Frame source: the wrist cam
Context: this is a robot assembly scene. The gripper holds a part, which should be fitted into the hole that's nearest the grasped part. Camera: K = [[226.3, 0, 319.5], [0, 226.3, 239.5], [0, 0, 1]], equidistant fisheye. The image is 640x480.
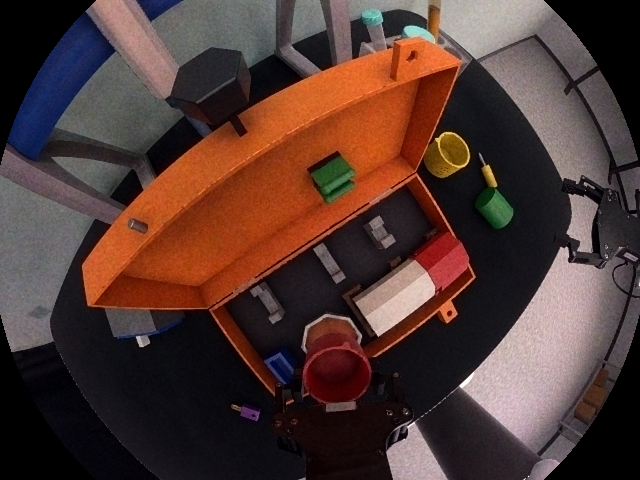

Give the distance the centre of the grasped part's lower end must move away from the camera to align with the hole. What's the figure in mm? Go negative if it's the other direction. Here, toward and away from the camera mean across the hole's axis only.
-0.6

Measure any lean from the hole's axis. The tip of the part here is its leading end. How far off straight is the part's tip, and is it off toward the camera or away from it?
6°, away from the camera

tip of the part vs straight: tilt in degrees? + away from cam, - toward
+6°
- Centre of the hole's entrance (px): [331, 342]
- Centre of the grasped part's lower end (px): [335, 359]
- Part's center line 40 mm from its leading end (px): [337, 376]
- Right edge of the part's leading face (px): [363, 354]
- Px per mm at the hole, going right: 0.9
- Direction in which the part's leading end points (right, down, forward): [0.02, 0.14, 0.99]

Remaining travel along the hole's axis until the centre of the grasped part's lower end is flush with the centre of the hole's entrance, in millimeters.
Unclear at this size: about 25 to 53 mm. A closer look would settle it.
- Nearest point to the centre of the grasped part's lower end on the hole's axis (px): [334, 358]
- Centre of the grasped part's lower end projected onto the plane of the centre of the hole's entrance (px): [332, 342]
